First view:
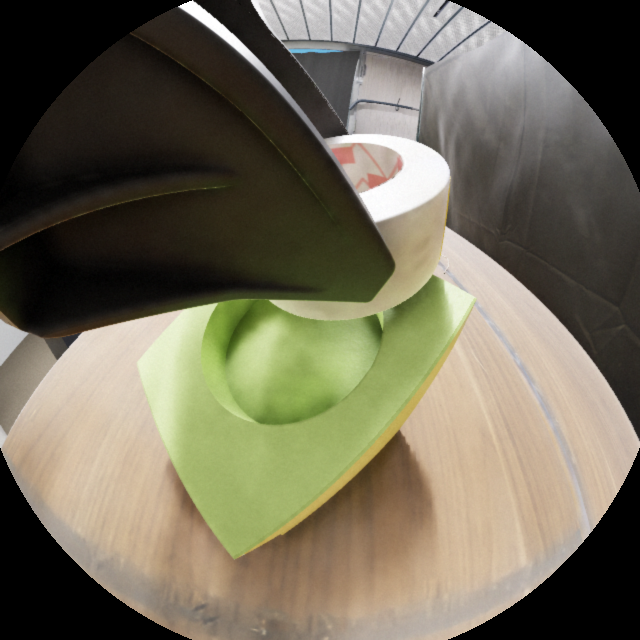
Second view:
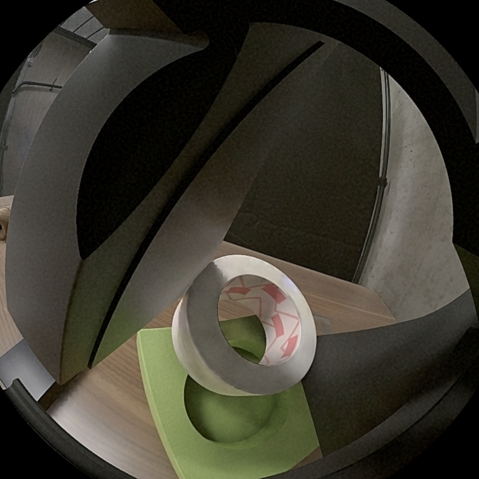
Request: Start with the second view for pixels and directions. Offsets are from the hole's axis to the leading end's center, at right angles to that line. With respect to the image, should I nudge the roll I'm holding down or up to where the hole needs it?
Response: down

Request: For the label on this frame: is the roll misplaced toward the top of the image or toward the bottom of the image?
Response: Top

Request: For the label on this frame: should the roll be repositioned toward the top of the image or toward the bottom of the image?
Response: Bottom
